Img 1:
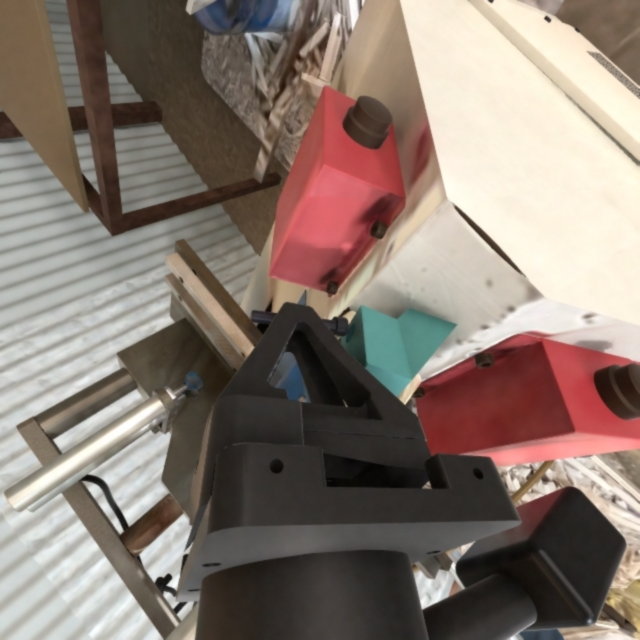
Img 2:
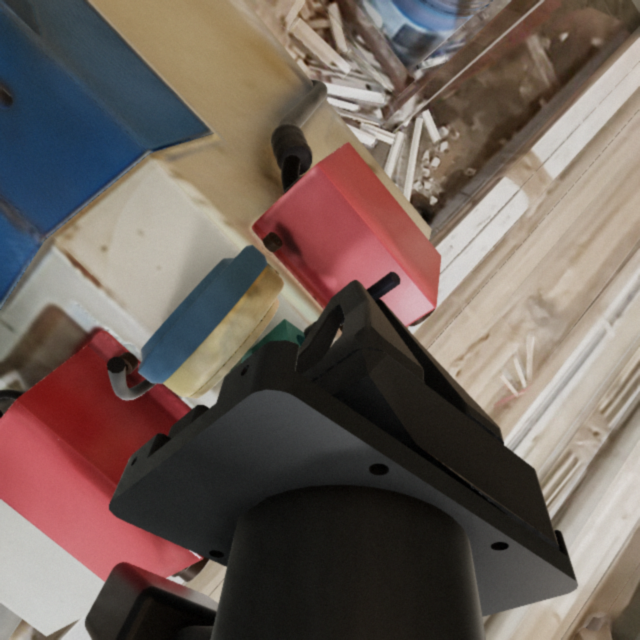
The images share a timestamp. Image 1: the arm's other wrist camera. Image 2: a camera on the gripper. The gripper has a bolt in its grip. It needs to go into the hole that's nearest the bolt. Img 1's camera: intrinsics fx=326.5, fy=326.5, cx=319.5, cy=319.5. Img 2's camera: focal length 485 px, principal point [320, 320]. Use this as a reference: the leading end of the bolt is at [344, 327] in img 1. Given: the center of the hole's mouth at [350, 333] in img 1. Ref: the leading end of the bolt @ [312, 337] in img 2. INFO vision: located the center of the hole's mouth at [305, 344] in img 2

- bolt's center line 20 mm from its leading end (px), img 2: [344, 314]
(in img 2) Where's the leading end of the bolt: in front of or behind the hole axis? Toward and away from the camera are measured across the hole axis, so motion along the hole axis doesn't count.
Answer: behind
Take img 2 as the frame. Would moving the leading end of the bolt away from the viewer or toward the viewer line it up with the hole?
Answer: toward
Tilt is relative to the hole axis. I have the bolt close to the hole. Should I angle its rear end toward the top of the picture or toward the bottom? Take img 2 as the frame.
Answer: Top
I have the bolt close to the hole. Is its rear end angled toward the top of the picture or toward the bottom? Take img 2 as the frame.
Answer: Bottom
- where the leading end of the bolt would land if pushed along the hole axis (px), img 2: [306, 342]
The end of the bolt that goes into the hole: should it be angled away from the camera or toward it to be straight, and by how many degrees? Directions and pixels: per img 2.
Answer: Toward the camera, 16.6°
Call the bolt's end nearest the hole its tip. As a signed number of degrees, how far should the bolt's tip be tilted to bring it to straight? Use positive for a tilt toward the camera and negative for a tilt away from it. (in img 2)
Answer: +16.6°
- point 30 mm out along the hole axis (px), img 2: [357, 299]
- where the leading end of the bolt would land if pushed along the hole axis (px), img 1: [351, 329]
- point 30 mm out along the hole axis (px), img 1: [296, 311]
